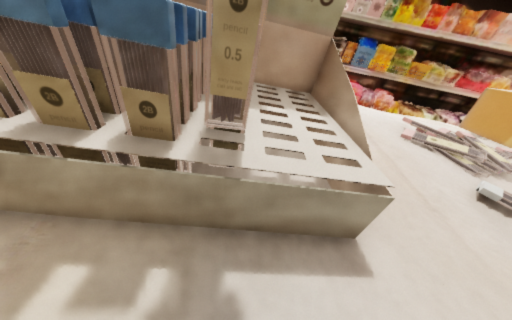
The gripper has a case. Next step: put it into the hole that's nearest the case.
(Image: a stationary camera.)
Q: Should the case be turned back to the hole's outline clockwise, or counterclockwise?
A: clockwise

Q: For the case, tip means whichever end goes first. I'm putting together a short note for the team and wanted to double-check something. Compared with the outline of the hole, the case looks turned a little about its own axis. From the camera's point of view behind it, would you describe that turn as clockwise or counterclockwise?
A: Counterclockwise
